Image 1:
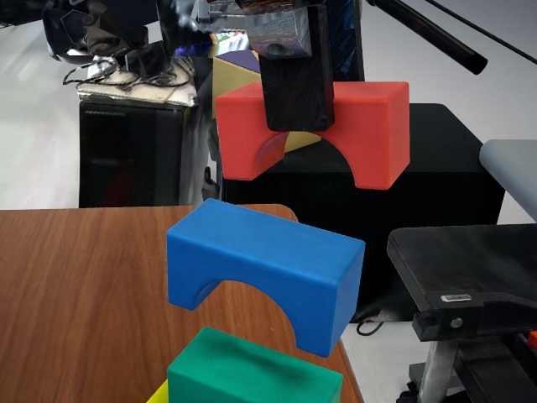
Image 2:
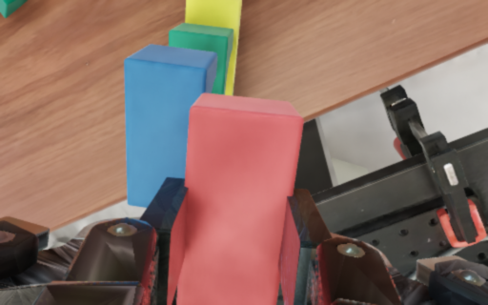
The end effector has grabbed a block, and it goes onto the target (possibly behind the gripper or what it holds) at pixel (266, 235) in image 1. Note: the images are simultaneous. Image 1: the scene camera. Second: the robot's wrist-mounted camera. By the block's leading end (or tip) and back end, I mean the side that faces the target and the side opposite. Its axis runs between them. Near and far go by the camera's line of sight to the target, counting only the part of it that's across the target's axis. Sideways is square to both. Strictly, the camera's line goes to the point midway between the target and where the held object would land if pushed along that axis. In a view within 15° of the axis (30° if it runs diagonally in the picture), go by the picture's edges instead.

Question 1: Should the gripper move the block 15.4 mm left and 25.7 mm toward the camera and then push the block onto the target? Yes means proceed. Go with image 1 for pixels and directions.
No. Tilt the block's back end 8° right and 7° toward the camera, pivoting on its leading end. Then make that move, and guide it straight on.

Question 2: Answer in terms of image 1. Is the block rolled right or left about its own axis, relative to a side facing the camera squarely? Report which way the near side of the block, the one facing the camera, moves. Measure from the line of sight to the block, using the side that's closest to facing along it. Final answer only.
Left
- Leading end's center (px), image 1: (316, 172)
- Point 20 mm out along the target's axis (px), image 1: (269, 180)
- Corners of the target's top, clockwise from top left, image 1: (163, 230), (208, 195), (367, 239), (337, 284)
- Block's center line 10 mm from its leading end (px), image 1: (314, 144)
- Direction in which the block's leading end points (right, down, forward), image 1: [0.08, 0.94, 0.34]
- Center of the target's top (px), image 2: (162, 144)
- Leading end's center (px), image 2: (237, 183)
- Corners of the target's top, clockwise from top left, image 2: (122, 57), (207, 68), (196, 216), (125, 206)
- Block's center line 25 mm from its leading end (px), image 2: (236, 213)
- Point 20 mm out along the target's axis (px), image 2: (146, 169)
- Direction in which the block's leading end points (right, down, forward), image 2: [-0.01, -0.27, 0.96]
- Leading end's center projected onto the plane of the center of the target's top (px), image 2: (240, 166)
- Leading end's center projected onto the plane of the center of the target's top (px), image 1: (313, 202)
